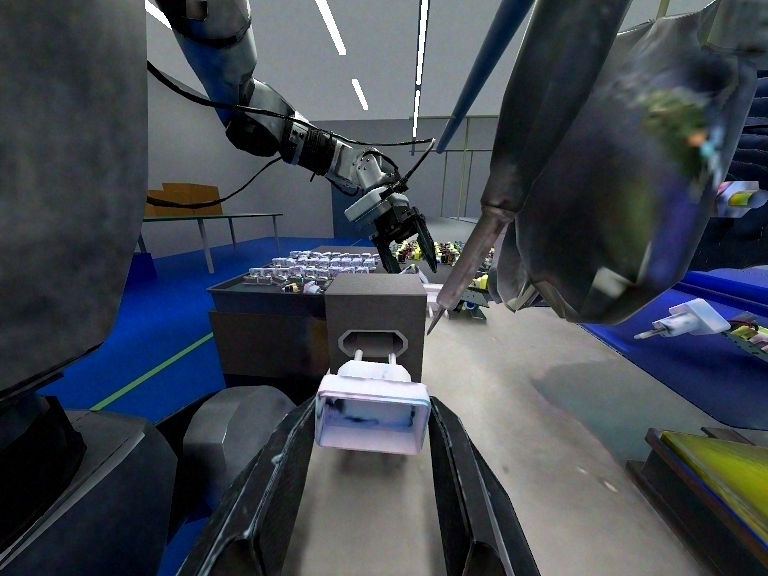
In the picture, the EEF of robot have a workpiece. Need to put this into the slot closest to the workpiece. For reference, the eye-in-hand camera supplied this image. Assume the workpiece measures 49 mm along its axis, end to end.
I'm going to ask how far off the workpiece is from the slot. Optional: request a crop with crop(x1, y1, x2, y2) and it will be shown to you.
crop(300, 300, 460, 460)
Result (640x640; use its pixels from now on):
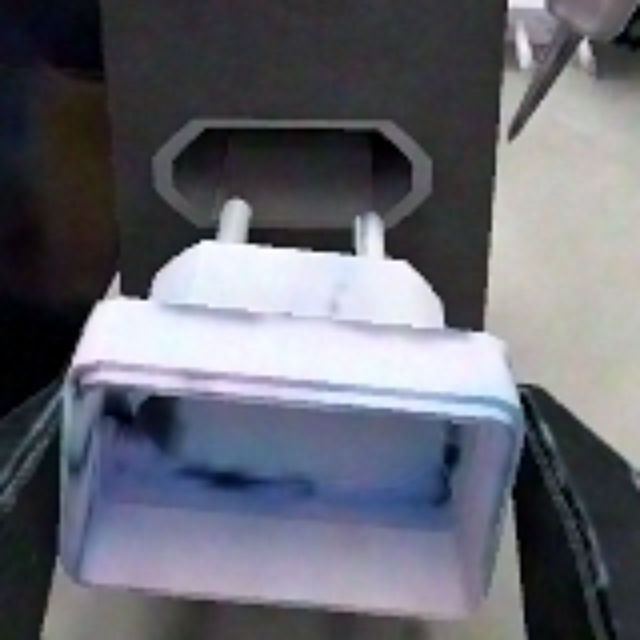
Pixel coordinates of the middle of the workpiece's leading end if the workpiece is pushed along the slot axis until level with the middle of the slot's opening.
(305, 175)
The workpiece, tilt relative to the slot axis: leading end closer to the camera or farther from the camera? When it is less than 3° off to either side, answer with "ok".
ok
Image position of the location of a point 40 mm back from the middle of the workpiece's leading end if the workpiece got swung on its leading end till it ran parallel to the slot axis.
(287, 433)
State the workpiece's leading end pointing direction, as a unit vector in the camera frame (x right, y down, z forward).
[0.00, -0.32, 0.95]
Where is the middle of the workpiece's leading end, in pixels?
(303, 211)
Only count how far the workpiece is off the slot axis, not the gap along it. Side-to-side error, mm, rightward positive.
2.0 mm
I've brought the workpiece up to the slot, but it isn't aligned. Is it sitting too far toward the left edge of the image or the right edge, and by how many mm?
The right edge, 2.0 mm
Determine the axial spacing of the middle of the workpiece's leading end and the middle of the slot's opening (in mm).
9.4 mm
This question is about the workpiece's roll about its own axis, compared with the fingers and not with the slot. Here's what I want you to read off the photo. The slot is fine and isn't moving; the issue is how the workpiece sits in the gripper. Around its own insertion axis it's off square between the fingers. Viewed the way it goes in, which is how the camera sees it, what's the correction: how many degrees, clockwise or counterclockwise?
4 degrees counterclockwise
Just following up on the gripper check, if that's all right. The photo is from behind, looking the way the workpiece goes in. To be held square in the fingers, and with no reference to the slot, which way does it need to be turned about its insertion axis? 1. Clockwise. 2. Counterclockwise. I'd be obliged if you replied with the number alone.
2
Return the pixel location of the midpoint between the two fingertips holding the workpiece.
(293, 390)
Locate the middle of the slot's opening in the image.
(292, 175)
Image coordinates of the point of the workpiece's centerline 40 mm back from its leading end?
(289, 434)
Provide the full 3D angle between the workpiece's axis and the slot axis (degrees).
0°
